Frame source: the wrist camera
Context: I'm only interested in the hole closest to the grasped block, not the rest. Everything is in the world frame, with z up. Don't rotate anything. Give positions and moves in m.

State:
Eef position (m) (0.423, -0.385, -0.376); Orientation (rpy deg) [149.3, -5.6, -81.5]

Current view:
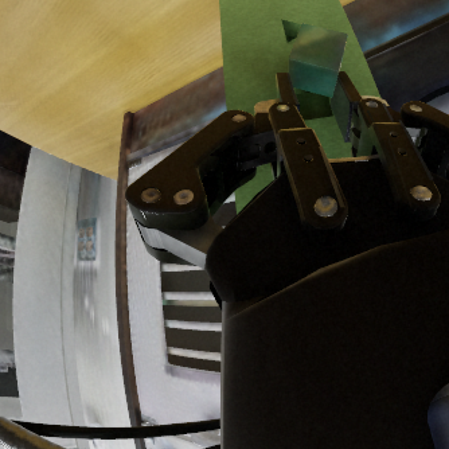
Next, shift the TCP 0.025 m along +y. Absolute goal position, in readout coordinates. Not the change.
(0.423, -0.360, -0.376)
